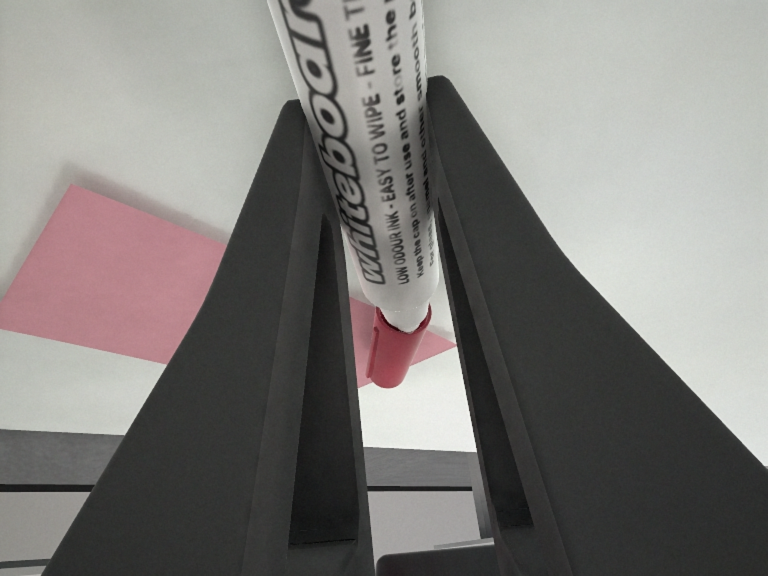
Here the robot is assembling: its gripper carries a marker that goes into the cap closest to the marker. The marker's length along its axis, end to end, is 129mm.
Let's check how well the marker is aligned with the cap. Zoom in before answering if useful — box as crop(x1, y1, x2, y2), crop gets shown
crop(360, 230, 560, 430)
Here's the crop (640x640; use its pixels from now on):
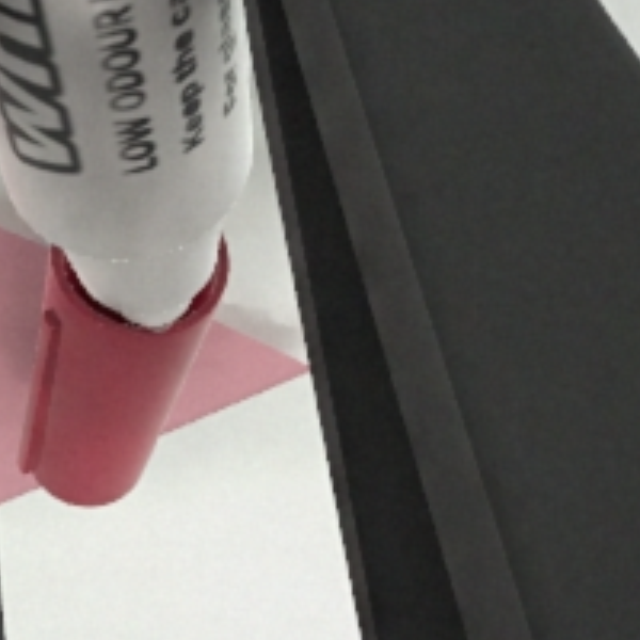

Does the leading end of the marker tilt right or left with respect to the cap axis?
right

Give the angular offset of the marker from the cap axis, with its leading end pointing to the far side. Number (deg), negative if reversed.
+4.0

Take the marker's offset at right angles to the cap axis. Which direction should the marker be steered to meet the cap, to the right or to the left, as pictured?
It should be steered to the left.

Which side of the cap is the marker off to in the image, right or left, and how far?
Right, 3.3 mm

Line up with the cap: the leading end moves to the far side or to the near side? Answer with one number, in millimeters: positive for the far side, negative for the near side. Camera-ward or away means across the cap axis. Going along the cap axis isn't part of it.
+8.8

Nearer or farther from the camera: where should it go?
farther
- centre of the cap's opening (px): (141, 253)
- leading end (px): (160, 327)
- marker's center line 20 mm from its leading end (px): (135, 195)
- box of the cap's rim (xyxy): [62, 187, 219, 325]
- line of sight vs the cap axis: 31.1°
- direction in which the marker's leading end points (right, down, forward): [0.13, 0.53, 0.83]
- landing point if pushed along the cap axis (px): (152, 352)
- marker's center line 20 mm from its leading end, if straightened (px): (204, 195)
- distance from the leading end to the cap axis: 9.4 mm
